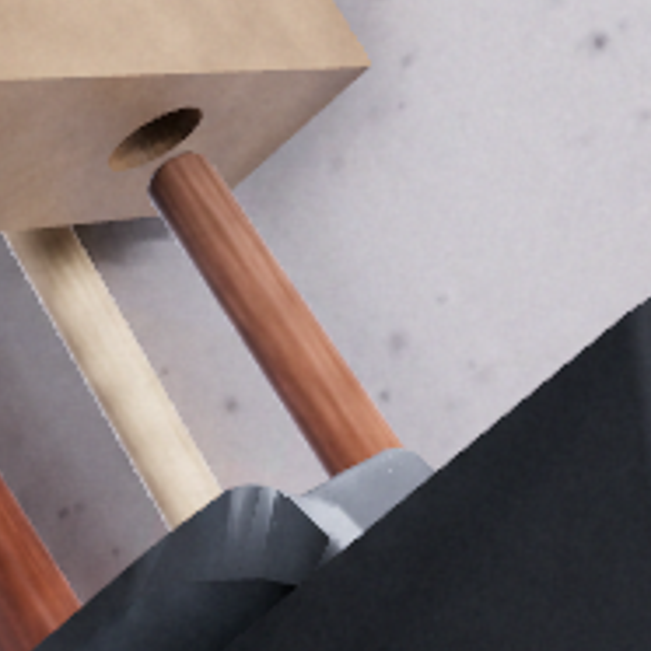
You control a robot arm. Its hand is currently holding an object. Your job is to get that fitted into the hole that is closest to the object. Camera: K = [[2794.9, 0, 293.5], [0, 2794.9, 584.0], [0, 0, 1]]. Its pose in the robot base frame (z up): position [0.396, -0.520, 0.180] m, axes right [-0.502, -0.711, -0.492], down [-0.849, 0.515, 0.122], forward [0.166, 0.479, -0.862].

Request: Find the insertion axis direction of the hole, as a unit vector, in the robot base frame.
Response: [1.00, 0.00, 0.00]
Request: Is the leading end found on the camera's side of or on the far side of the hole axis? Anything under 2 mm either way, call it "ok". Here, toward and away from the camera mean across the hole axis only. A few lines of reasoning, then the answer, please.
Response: Leading end at x=172, y=168, hole at x=155, y=139
Gap along the axis ≈ 2.5 mm
Pushed straight in, it lands at x=154, y=138
Its miss has a component of 1.0 px towards the camera
Scale that way ≈ 4.84 px/mm
Offset = 1.0 / 4.84 = 0.2 mm
Answer: ok
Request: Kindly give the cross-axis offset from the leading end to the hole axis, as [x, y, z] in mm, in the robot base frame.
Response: [0.0, 0.1, -0.2]
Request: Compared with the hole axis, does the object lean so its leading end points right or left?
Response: left
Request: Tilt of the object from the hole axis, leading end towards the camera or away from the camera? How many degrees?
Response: away, 5 deg
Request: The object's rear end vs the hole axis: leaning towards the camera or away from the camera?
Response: towards
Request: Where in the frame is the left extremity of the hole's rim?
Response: x=108, y=167
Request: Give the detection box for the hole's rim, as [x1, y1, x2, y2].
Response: [107, 106, 201, 171]
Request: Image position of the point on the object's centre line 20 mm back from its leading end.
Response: x=328, y=405
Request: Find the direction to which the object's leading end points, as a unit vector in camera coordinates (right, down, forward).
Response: [-0.52, -0.81, 0.26]
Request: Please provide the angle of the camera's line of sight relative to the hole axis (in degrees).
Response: 71 deg
